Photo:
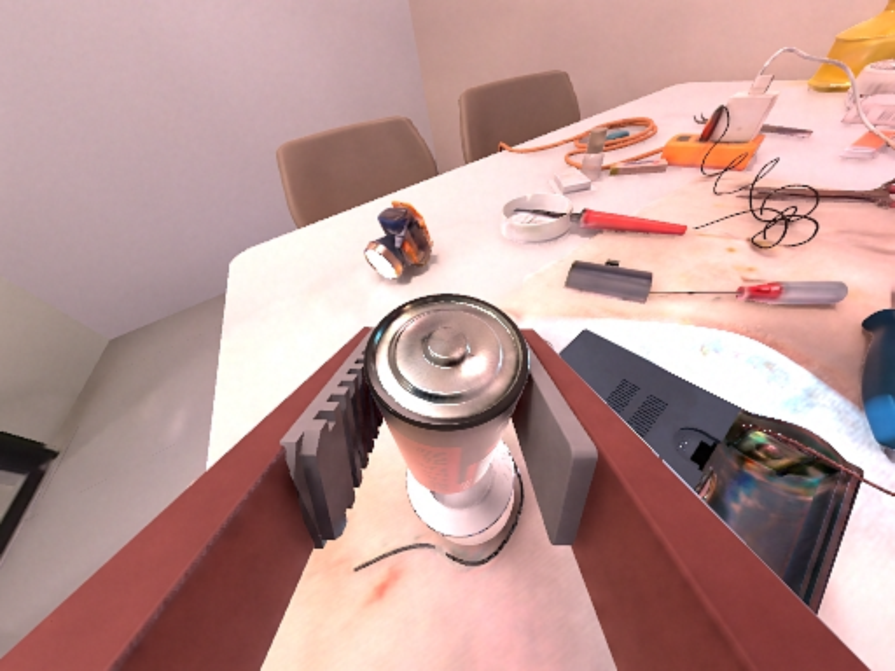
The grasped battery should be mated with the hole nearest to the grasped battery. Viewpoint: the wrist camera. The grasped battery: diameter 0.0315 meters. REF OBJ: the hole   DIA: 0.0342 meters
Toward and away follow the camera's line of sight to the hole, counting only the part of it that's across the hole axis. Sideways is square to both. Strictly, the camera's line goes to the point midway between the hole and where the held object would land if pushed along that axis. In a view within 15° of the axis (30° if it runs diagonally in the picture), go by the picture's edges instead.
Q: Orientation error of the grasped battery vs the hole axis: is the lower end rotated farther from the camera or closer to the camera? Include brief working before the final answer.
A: Lower end at (448, 443)
50 mm back along its center line: (446, 368)
If it were straight, that would be at (409, 361)
The difference has a component of 20.7 px closer to the camera
At about 3.64 px/mm, that's 20.7 / 3.64 = 5.7 mm
Its tail end leans asin(5.7 / 50) = 7° that way, so its lower end points farther from the camera
So: Farther
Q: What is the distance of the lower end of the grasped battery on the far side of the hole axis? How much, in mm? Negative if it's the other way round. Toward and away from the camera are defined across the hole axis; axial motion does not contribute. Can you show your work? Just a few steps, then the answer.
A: Lower end at (448, 443), hole at (458, 469)
Gap along the axis ≈ 50.1 mm
Pushed straight in, it lands at (465, 480)
Its miss has a component of 12.9 px closer to the camera
Scale that way ≈ 2.13 px/mm
Offset = 12.9 / 2.13 = 6.1 mm
So: -6.1
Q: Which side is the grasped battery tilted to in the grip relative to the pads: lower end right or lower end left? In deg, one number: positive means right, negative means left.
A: 0
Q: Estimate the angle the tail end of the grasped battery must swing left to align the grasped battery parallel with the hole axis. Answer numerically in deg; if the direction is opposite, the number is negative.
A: +7
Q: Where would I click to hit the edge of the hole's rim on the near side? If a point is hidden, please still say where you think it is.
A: (474, 504)
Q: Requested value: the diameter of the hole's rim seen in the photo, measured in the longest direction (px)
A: 73 px
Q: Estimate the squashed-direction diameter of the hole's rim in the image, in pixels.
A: 67 px
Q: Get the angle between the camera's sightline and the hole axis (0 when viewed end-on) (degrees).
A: 17 degrees
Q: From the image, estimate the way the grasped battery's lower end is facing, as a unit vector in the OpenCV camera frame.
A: [0.01, 0.63, 0.77]
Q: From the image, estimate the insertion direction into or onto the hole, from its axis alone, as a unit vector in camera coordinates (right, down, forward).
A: [0.17, 0.66, 0.73]
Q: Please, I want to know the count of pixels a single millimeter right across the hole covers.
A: 2.0
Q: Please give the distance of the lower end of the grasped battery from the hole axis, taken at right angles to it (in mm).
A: 6.1 mm
